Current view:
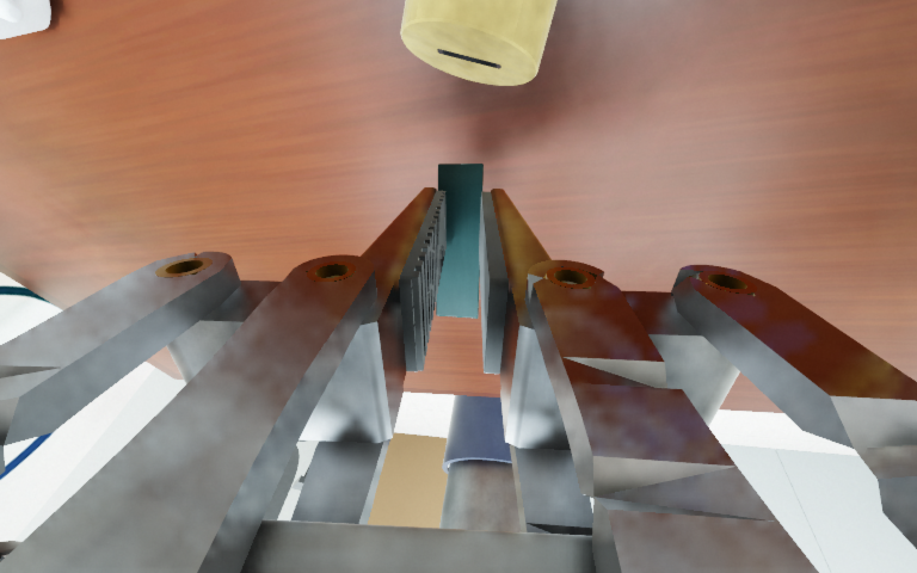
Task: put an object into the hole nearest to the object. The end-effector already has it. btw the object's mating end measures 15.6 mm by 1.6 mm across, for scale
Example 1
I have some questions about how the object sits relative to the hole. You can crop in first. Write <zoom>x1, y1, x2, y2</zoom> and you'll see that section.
<zoom>330, 0, 700, 370</zoom>
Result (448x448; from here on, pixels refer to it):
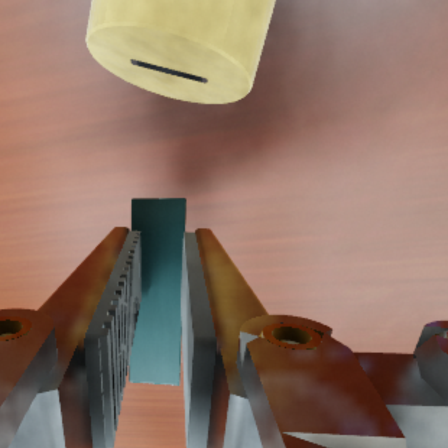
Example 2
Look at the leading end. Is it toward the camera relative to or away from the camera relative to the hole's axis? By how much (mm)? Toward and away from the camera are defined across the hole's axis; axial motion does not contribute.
away, 4.3 mm
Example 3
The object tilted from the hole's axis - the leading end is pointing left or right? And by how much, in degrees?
left, 11.9°
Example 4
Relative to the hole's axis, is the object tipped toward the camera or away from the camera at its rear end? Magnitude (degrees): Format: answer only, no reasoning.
toward, 7.9°
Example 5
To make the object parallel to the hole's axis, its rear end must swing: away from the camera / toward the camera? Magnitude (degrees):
away, 7.9°
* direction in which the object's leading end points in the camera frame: [0.02, -0.99, -0.17]
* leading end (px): [158, 198]
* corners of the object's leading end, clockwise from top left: [131, 198], [186, 197], [186, 198], [132, 199]
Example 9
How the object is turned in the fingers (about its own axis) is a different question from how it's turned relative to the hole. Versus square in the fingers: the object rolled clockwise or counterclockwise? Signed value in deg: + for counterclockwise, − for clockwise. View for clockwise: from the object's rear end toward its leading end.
7.7
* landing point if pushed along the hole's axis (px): [185, 82]
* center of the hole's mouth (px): [169, 71]
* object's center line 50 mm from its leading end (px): [154, 372]
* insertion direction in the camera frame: [0.24, -0.93, -0.28]
